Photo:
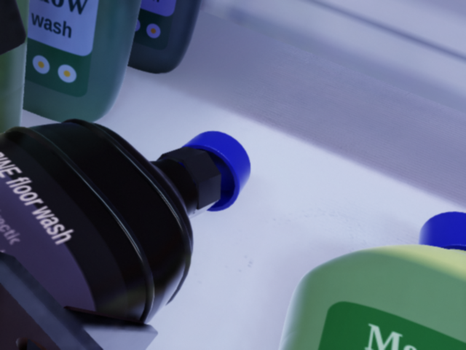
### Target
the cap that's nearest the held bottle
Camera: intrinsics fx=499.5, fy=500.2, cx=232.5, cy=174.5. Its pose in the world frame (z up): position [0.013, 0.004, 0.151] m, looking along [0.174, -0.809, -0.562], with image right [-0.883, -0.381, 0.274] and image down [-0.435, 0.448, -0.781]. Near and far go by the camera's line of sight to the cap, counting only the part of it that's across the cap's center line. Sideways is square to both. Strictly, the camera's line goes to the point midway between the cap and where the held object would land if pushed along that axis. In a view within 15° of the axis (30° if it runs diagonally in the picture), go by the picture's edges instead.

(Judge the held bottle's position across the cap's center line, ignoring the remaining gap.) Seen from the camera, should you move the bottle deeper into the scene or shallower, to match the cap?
Deeper
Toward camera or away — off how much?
5.3 mm toward the camera.
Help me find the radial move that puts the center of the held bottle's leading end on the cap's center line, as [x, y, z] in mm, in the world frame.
[-0.4, -0.2, -5.8]
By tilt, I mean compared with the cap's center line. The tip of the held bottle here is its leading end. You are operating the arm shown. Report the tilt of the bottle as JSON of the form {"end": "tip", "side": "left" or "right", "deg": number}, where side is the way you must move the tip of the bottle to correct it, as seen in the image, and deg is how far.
{"end": "tip", "side": "left", "deg": 17}
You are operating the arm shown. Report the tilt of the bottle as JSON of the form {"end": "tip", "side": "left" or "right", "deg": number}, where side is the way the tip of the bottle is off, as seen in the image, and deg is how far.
{"end": "tip", "side": "right", "deg": 17}
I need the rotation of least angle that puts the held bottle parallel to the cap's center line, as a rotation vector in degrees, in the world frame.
[-6, 0, 16]
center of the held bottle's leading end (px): (195, 178)
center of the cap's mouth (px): (203, 179)
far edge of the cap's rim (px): (186, 197)
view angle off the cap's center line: 40°
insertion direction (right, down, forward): [0.39, -0.47, 0.79]
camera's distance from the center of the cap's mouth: 21.2 cm
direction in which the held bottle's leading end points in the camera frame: [0.59, -0.26, 0.77]
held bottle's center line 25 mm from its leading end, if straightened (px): (164, 211)
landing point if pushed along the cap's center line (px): (205, 168)
